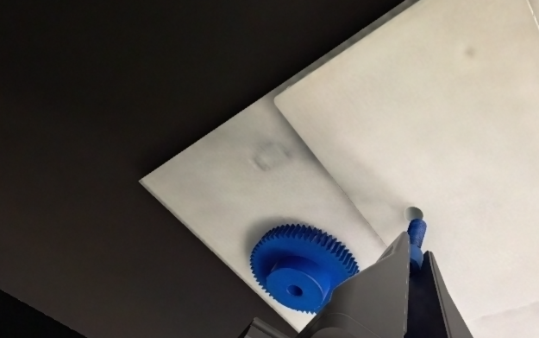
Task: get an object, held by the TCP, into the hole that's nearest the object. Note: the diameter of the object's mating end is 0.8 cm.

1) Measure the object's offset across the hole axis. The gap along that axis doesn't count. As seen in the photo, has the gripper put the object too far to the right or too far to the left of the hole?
It has put it too far to the right.
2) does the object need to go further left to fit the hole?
yes
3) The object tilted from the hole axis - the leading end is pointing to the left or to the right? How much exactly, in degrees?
0°
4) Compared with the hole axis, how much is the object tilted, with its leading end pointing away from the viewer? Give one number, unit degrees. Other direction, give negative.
-1
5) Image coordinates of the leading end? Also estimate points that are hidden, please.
(418, 225)
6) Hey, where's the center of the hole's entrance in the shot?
(413, 214)
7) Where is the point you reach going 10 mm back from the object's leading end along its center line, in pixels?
(413, 239)
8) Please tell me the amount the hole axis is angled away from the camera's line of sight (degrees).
37°
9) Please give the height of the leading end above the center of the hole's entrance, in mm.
7.4 mm
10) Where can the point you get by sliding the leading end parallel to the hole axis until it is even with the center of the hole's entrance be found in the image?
(421, 216)
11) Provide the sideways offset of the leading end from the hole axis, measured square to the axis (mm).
3.6 mm
